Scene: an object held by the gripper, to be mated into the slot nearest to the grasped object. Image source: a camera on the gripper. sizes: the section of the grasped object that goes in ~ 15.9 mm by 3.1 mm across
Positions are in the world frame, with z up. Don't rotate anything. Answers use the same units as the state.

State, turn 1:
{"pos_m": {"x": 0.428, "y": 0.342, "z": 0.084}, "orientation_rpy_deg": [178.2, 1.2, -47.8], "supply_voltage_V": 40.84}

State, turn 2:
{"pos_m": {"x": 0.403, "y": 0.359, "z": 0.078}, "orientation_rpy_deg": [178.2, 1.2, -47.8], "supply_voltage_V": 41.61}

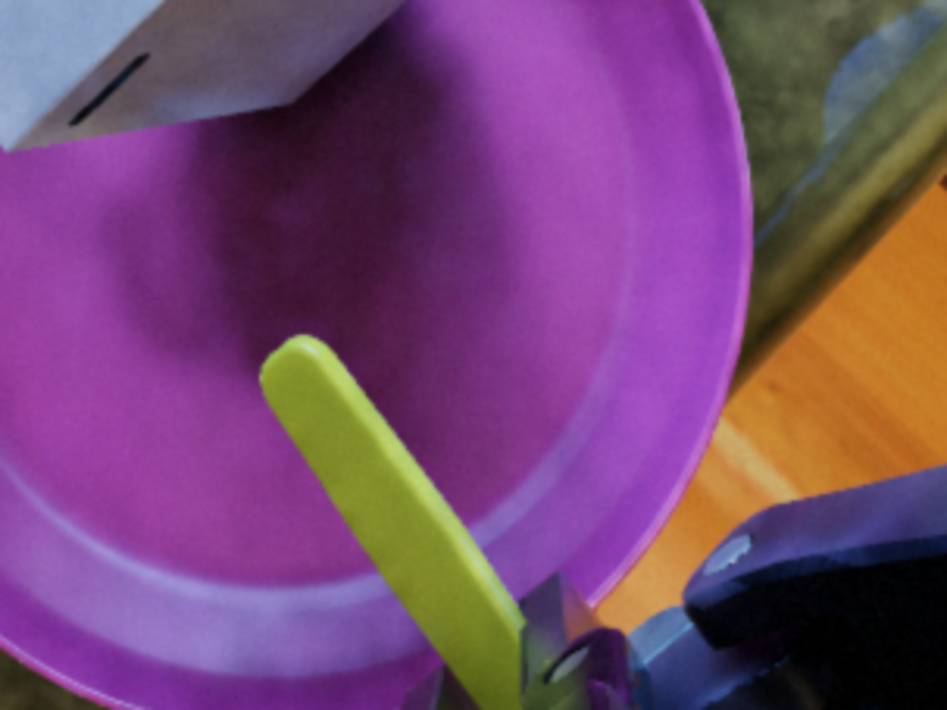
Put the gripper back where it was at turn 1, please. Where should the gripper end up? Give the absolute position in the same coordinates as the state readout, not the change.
{"x": 0.428, "y": 0.342, "z": 0.084}

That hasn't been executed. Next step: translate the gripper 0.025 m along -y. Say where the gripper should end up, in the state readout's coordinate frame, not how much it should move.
{"x": 0.403, "y": 0.334, "z": 0.078}
